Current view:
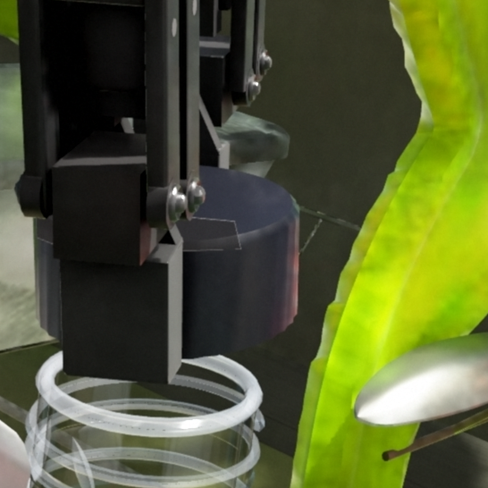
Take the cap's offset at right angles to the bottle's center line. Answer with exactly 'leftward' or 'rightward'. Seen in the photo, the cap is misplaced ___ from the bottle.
rightward

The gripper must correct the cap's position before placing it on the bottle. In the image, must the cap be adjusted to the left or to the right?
To the left

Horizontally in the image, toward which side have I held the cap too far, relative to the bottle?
The right.

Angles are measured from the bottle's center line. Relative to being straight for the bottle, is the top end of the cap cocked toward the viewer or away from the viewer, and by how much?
Toward the viewer, 4.2°

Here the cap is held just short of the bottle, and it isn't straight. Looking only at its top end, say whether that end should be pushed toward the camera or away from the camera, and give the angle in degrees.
Away from the camera, 4.2°

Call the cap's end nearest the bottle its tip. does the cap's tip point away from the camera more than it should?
yes

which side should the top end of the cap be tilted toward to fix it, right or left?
right

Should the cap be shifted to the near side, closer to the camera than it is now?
Yes
